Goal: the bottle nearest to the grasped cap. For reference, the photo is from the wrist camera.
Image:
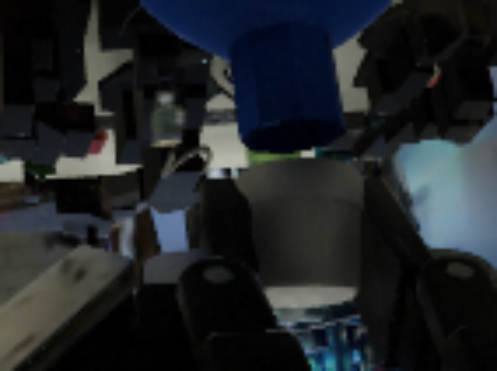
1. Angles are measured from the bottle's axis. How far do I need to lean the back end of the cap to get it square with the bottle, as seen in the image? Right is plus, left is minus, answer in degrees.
4°

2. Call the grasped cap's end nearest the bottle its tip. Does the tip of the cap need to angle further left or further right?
Further left

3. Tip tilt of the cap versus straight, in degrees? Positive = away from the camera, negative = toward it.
+3°

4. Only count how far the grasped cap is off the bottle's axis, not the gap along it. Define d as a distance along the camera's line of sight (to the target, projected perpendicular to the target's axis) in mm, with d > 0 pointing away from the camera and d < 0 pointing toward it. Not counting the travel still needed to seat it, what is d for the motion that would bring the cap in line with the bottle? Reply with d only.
-10.2
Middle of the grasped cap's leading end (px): (297, 180)
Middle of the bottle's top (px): (293, 136)
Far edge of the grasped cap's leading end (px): (300, 201)
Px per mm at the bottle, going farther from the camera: 1.8
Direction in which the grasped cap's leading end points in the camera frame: [0.00, -0.96, 0.30]
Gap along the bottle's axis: 5.5 mm
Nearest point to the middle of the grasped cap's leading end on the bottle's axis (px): (297, 164)
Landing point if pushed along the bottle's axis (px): (293, 154)
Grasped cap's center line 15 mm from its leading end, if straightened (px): (307, 256)
